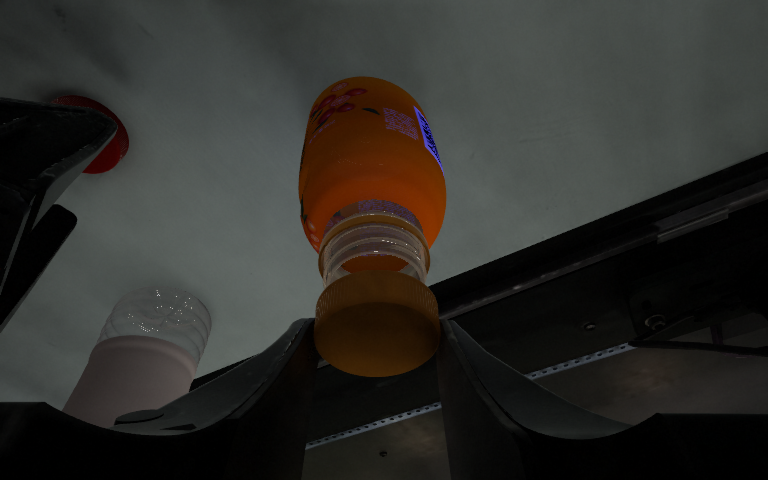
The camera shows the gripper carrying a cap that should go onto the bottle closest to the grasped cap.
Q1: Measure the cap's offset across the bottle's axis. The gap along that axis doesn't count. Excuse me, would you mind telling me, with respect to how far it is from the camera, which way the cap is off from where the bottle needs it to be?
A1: Too far from the camera

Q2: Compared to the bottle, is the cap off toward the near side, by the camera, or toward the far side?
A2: Toward the far side, 3.1 mm.

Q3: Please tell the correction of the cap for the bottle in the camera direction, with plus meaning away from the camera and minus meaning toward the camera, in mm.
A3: -3.1 mm
